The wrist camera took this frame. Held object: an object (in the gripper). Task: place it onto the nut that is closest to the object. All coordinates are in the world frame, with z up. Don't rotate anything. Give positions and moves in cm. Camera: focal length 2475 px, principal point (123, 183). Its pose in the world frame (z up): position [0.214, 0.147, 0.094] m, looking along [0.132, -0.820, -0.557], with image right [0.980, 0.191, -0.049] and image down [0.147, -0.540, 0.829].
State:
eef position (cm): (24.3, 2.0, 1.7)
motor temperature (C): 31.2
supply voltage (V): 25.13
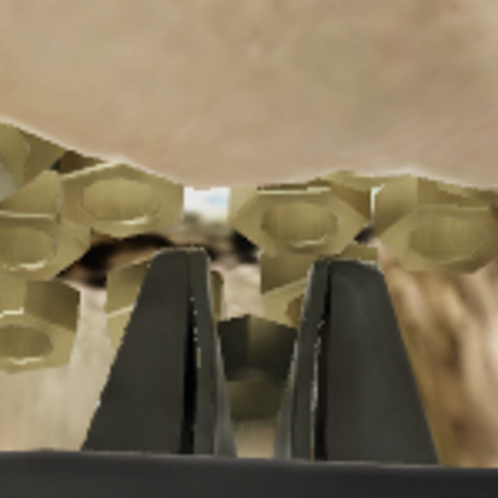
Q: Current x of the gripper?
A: 24.3 cm
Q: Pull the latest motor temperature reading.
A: 31.2 C
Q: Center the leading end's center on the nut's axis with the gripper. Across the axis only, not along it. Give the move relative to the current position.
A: (-0.9, 0.1, 0.0)
